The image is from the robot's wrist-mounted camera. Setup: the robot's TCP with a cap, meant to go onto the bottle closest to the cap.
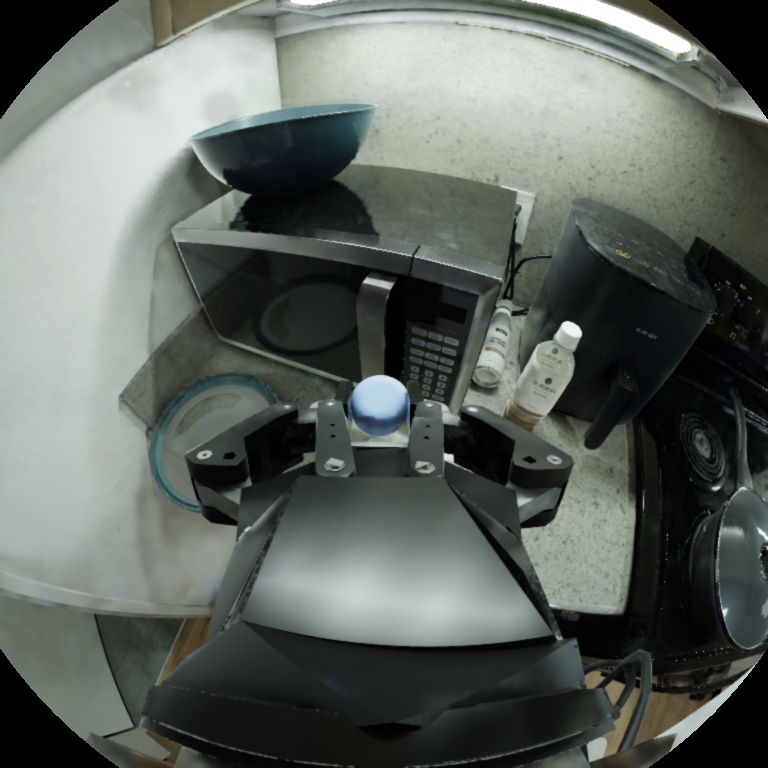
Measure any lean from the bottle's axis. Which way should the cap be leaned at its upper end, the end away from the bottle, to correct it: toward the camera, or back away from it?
Back away from it

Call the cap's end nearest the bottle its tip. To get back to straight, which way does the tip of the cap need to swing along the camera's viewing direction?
Toward the camera

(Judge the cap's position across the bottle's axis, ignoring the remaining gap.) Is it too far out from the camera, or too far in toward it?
Too far out from the camera, 12 mm.

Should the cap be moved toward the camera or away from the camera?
toward the camera

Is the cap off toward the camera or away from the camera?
away from the camera
